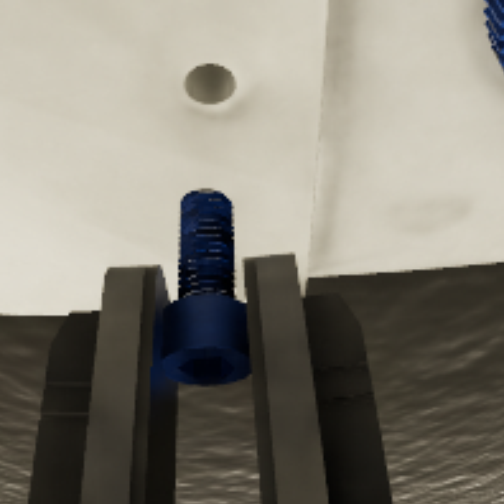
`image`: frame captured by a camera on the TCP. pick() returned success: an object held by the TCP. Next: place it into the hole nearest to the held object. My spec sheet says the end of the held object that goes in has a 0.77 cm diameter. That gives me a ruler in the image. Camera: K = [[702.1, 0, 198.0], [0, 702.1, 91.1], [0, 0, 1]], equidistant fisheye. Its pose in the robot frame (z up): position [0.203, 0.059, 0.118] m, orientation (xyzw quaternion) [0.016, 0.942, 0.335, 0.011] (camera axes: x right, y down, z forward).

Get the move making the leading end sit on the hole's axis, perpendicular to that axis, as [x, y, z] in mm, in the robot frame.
[-0.6, 0.6, 0.0]
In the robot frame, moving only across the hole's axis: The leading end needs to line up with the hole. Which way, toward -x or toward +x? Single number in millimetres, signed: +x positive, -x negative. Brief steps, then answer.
Move to the right ≈ 0.6 mm, along [-1.00, 0.03, 0.00]
Move away from the viewer ≈ 0.6 mm, along [0.03, 1.00, 0.00]
x: 0.6 × -1.0 + 0.6 × 0.03 = -0.6 mm
Answer: -0.6
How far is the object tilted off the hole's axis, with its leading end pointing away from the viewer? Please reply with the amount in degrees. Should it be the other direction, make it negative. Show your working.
If it were straight, the object would be seen about 48° from end-on
It's seen about 52° from end-on
Its back end leans 52 - 48 = 4° away from the viewer, so its leading end points toward the viewer
Answer: -4
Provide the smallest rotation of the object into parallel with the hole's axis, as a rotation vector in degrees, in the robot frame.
[4, 0, 0]
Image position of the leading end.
[206, 204]
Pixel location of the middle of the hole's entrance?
[210, 85]
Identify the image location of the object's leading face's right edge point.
[233, 204]
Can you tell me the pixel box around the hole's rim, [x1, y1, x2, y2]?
[184, 65, 235, 104]
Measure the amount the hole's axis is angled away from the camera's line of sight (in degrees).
39°
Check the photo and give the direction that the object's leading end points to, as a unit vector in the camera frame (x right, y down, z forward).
[0.00, -0.68, 0.73]
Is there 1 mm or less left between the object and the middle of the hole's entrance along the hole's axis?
no
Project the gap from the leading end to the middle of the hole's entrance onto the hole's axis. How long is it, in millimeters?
28.9 mm
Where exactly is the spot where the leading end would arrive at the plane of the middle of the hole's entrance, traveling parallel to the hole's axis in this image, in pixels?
[206, 82]
